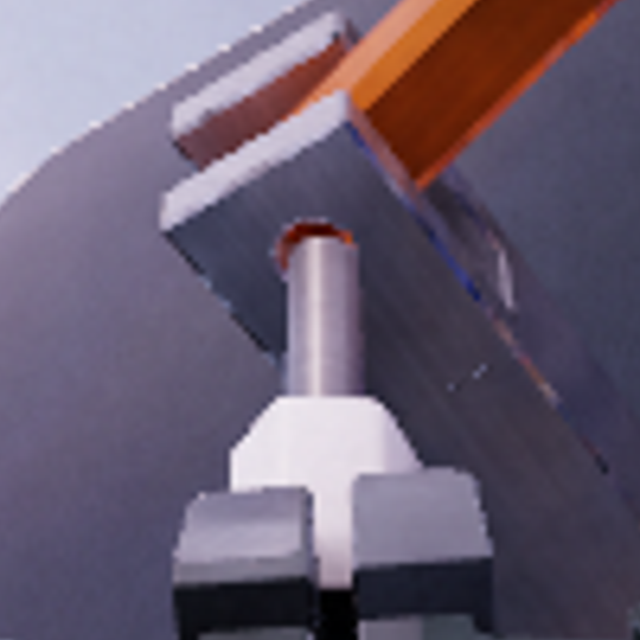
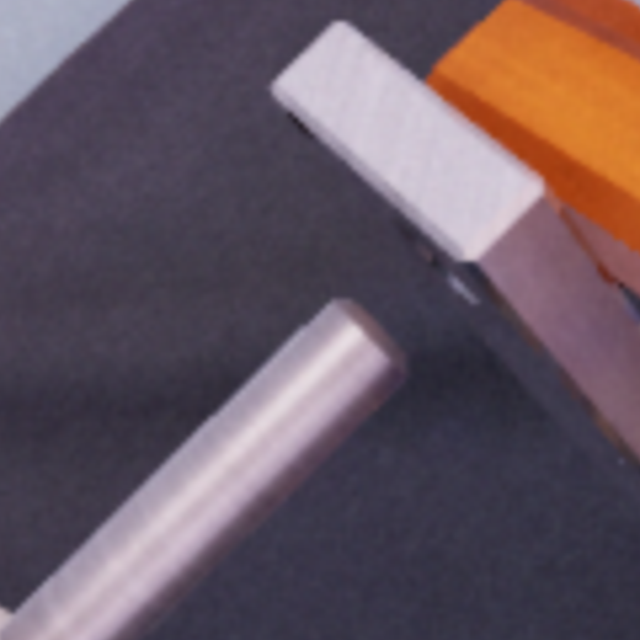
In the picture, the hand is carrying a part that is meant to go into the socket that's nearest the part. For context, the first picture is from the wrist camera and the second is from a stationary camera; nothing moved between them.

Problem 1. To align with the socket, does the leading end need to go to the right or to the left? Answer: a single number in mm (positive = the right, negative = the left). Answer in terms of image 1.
-1
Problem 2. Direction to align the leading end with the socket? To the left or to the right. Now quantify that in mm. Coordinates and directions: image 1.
Left, 1 mm
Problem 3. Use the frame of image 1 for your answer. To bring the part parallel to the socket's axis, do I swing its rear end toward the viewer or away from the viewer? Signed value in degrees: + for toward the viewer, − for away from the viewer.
-0.4
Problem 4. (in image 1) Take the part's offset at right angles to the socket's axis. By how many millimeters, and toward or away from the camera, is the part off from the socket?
3 mm toward the camera.
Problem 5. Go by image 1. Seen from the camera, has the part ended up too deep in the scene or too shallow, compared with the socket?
Too shallow
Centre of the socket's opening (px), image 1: (313, 253)
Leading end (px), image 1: (323, 260)
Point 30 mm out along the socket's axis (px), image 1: (314, 462)
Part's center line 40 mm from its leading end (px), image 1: (325, 564)
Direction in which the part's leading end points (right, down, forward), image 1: [0.05, -0.56, 0.83]
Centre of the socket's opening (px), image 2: (436, 259)
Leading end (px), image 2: (380, 327)
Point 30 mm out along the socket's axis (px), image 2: (73, 618)
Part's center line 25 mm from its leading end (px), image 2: (70, 634)
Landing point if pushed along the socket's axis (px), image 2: (445, 264)
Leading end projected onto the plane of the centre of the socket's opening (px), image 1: (323, 229)
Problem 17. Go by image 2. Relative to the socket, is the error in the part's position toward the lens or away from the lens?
Toward the lens
